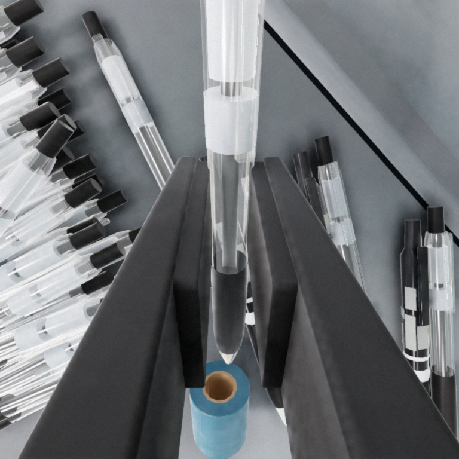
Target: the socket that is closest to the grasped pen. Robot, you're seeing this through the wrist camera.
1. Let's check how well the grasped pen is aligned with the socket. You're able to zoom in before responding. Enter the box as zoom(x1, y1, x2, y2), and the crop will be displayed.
zoom(100, 260, 290, 450)
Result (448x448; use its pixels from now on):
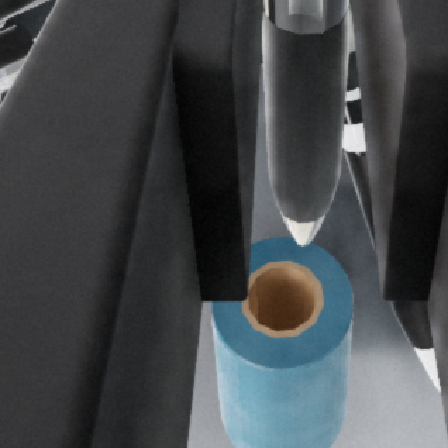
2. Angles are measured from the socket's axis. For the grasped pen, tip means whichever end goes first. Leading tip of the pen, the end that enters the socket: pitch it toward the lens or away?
Toward the lens
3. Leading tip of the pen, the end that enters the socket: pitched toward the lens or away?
Away
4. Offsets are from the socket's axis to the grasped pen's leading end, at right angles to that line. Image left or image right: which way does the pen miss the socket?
Image right
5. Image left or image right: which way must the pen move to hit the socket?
Image left
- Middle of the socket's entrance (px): (282, 297)
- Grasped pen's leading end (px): (303, 240)
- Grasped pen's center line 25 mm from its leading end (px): (304, 155)
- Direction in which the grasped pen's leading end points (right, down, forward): [-0.01, 0.77, 0.64]
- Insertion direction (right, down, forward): [-0.01, 0.86, 0.51]
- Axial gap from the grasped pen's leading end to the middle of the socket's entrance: 15.8 mm
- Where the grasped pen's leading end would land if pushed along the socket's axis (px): (303, 297)
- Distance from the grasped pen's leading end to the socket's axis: 3.7 mm
